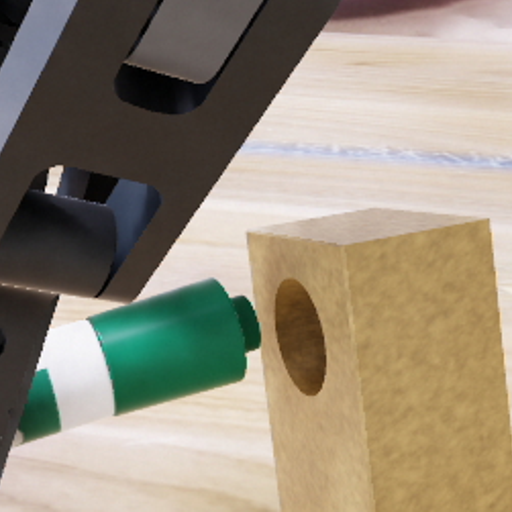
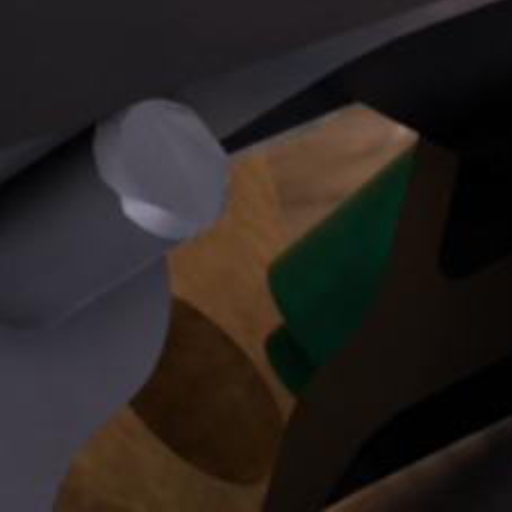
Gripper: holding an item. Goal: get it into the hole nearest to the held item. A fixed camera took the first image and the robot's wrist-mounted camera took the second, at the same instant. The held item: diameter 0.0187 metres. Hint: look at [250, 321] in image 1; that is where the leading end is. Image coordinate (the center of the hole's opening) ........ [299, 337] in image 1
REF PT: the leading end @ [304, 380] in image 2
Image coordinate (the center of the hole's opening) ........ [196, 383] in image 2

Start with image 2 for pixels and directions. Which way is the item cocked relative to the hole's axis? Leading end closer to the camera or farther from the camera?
Closer
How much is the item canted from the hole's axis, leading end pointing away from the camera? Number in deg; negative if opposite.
-6
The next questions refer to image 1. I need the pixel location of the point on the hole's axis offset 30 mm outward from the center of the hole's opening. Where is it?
[132, 373]
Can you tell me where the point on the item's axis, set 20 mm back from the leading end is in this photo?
[140, 354]
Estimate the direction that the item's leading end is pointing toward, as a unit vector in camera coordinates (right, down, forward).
[0.90, -0.25, 0.36]
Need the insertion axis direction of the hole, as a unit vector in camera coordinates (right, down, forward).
[0.90, -0.15, 0.42]
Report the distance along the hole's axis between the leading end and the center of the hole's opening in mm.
6.7 mm
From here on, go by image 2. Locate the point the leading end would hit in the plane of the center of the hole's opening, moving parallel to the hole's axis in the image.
[244, 432]
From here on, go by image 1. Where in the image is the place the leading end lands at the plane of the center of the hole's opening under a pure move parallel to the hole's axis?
[285, 314]
